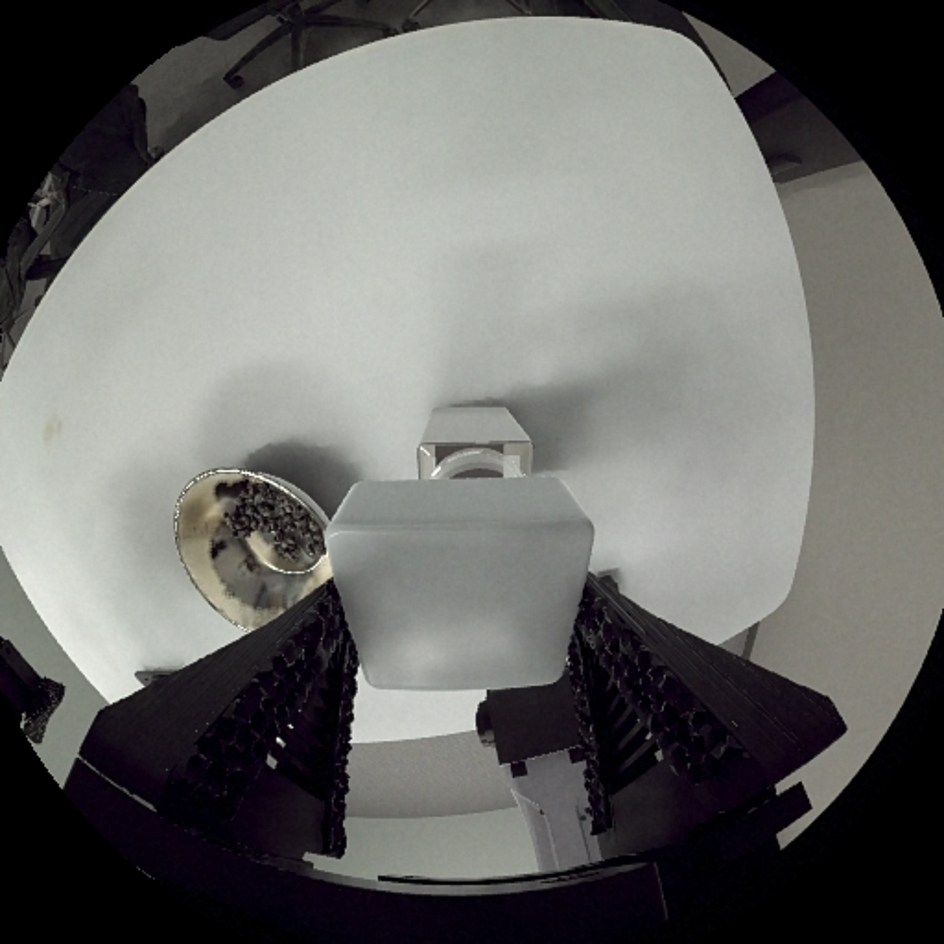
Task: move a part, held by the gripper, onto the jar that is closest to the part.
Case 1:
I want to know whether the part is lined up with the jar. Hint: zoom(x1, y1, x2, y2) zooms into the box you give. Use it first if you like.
zoom(250, 330, 650, 730)
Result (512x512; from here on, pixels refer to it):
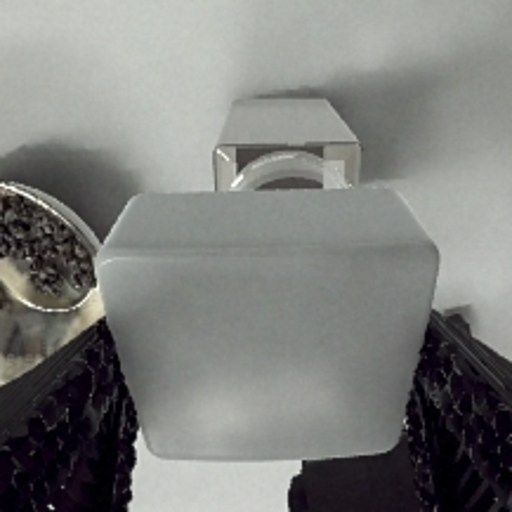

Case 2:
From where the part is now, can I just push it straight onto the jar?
Not yet. Move the part 8.6 mm right and 12.6 mm farther from the camera. Then slide it straight on.

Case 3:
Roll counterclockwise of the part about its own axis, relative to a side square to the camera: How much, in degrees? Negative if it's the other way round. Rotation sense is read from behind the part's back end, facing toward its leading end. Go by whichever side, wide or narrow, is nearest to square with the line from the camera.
0
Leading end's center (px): x=268, y=306
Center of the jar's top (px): x=292, y=237
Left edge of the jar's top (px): x=220, y=243
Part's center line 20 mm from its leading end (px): x=270, y=366
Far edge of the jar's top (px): x=297, y=296
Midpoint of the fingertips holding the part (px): x=269, y=326
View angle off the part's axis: 37°
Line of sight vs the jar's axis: 27°
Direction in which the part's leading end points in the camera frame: [-0.05, -0.37, 0.93]
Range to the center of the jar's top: 16.5 cm
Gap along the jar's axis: 59.0 mm
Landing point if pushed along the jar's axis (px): x=265, y=207
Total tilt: 2°
